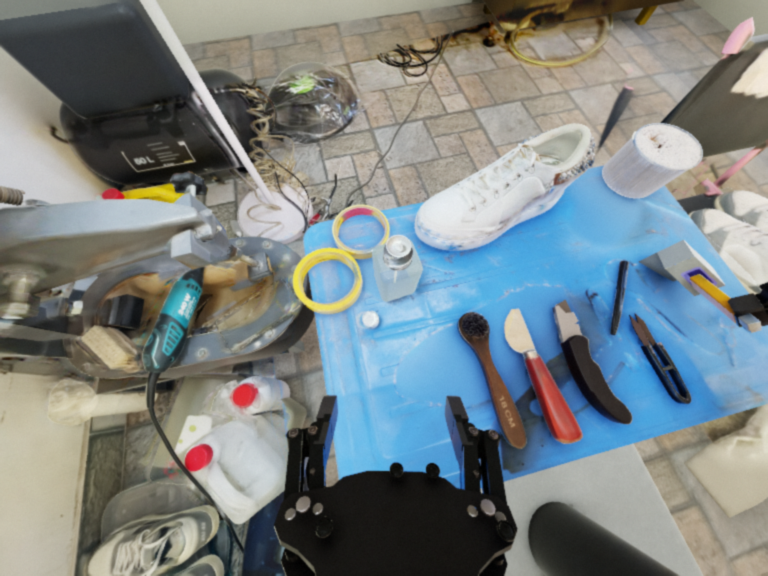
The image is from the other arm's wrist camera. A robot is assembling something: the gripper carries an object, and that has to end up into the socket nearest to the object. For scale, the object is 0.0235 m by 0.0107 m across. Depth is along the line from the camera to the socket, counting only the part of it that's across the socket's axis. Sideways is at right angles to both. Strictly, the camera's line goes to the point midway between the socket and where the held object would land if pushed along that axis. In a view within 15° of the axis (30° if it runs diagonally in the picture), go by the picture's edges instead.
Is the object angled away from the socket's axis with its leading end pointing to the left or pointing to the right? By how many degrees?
13.8° left

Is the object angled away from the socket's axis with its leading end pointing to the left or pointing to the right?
left

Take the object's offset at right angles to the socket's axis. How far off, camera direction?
4.1 mm too close to the camera.

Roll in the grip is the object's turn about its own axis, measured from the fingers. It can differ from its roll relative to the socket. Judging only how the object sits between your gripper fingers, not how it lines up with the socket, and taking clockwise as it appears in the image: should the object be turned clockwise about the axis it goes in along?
No

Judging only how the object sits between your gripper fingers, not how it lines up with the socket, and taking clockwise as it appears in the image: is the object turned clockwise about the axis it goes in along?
Yes

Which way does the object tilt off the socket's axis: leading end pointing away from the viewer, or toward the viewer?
toward

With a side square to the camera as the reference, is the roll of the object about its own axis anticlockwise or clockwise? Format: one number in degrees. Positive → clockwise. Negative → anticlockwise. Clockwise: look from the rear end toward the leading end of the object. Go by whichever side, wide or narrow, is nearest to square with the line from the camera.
+14.5

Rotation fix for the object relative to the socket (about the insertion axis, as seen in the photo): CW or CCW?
CCW

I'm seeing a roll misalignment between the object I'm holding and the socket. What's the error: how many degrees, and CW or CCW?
13.2° CW

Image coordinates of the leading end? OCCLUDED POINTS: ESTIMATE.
[695, 280]

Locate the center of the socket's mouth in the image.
[698, 279]

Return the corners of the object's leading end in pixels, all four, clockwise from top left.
[688, 277], [699, 273], [703, 283], [692, 287]

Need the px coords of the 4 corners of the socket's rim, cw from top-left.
[683, 274], [699, 268], [714, 283], [698, 289]

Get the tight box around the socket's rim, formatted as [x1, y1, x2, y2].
[683, 268, 714, 289]

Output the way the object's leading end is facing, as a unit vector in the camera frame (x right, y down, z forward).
[0.10, -0.66, 0.74]

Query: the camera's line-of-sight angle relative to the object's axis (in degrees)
55.4

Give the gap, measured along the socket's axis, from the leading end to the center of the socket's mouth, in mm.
7.0

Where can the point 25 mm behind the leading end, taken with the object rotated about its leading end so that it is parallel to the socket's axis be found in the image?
[702, 291]

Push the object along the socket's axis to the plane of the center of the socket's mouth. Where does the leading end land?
[694, 277]
